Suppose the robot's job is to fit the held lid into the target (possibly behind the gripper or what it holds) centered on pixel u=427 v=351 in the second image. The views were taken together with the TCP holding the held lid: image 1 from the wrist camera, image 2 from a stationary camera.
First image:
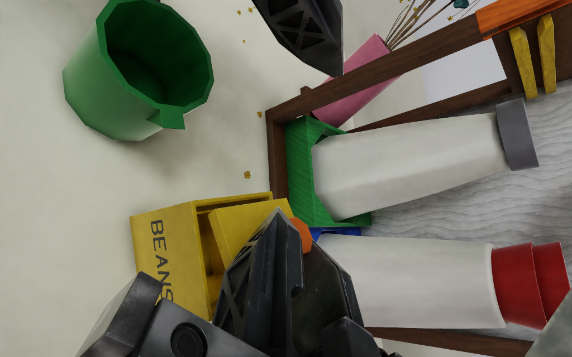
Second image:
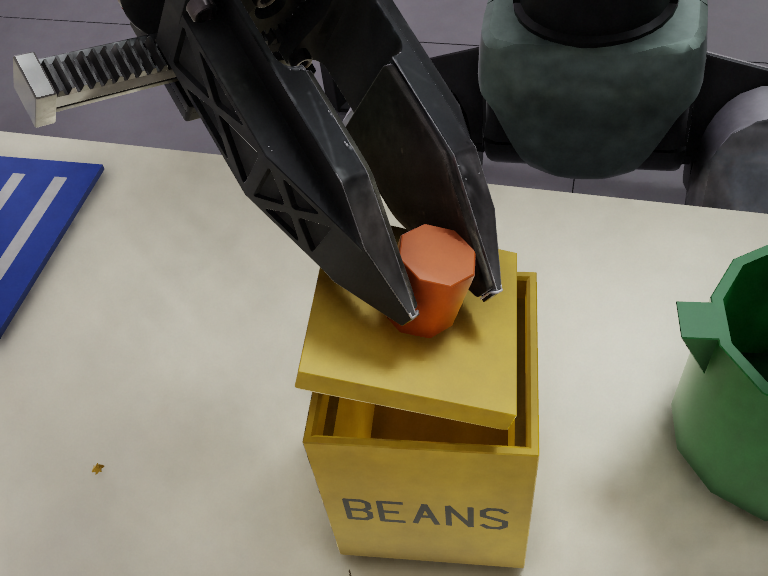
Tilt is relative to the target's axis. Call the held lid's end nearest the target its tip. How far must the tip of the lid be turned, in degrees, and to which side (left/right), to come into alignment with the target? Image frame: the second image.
16.1 degrees, right
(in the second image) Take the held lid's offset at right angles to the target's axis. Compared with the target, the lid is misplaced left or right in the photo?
Left
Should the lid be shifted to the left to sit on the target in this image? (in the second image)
No
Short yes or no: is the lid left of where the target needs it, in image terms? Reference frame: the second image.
Yes
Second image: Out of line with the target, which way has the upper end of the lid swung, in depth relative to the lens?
Toward the lens
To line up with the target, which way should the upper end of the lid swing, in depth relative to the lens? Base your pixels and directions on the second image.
Away from the lens
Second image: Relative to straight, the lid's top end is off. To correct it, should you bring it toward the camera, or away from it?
away
